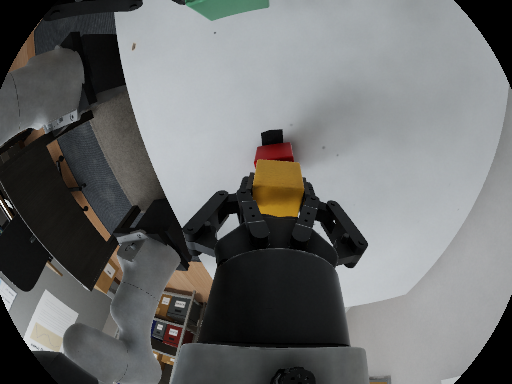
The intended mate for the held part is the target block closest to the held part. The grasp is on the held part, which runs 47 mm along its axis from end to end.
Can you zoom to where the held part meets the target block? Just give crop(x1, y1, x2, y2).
crop(230, 120, 330, 220)
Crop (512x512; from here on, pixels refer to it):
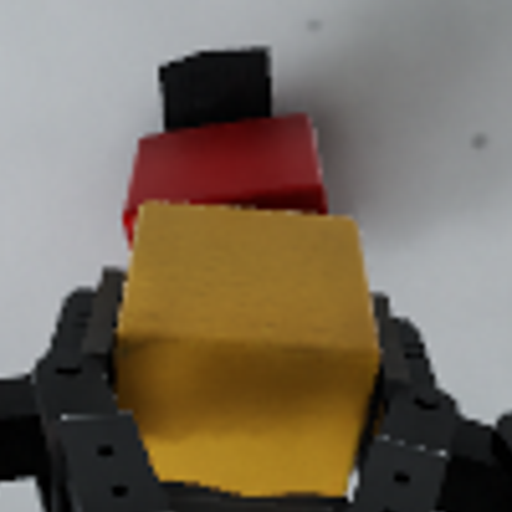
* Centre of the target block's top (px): (237, 289)
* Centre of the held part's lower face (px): (240, 294)
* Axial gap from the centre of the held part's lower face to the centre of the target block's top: 8 mm
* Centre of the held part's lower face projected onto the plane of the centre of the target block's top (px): (240, 276)
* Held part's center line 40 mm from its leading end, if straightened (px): (241, 404)

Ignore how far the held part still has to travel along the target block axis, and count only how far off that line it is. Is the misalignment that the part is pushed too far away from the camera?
No

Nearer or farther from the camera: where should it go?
farther

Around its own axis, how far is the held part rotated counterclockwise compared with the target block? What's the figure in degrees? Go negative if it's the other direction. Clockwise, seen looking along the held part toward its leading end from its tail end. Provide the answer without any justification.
-13.5

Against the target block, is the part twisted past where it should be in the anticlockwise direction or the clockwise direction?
clockwise

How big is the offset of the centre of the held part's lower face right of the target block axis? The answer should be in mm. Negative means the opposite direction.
1
